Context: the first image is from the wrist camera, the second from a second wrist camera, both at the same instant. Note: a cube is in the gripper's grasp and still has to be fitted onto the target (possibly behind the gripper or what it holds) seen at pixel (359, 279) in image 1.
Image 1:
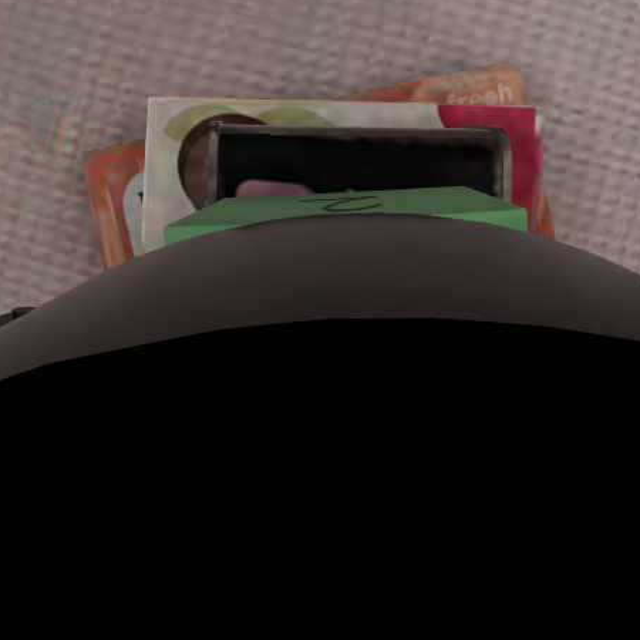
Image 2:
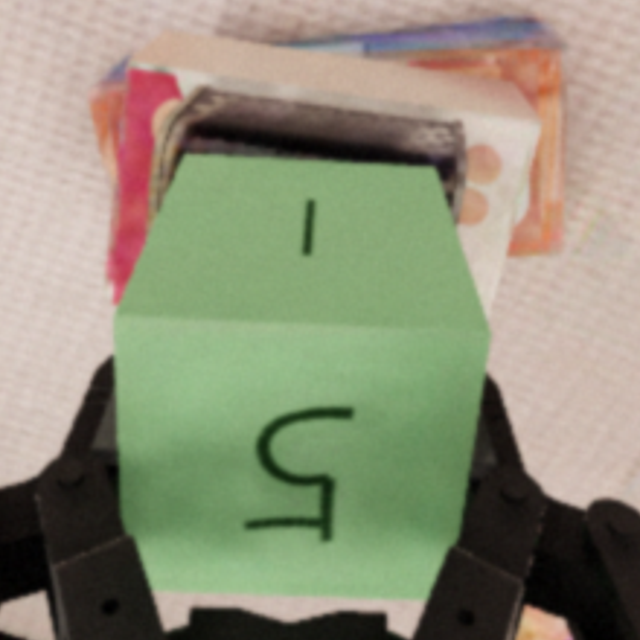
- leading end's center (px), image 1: (350, 311)
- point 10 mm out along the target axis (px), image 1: (361, 287)
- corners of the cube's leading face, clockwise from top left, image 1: (223, 197), (465, 185), (470, 413), (239, 424)
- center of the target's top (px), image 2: (292, 287)
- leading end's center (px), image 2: (304, 268)
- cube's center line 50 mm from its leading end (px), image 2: (298, 398)
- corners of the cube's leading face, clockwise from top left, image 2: (183, 152), (436, 165), (411, 370), (184, 360)
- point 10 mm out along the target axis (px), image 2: (289, 307)
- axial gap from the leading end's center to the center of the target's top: 0.30 cm
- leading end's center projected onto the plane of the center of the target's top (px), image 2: (305, 262)
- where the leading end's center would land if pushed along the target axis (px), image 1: (349, 308)
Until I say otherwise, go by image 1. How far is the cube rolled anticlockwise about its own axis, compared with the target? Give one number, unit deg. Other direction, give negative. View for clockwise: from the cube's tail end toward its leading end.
3.8
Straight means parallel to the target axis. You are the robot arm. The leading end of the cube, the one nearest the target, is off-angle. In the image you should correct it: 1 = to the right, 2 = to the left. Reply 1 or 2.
2
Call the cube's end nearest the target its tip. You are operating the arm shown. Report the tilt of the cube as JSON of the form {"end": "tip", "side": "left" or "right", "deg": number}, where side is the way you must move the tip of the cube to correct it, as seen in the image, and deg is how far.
{"end": "tip", "side": "left", "deg": 3.2}
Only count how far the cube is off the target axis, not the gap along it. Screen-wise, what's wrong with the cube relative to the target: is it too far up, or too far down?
It's too far down on the screen.
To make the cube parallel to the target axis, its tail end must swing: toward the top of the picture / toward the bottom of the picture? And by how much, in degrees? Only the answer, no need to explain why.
down, 1.1°
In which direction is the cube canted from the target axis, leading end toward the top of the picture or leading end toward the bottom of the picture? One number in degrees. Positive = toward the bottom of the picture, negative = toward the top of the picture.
1.1
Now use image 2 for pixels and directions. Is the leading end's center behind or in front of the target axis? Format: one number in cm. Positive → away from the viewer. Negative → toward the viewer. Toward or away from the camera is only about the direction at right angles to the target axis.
-0.89
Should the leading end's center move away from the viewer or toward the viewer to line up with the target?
away
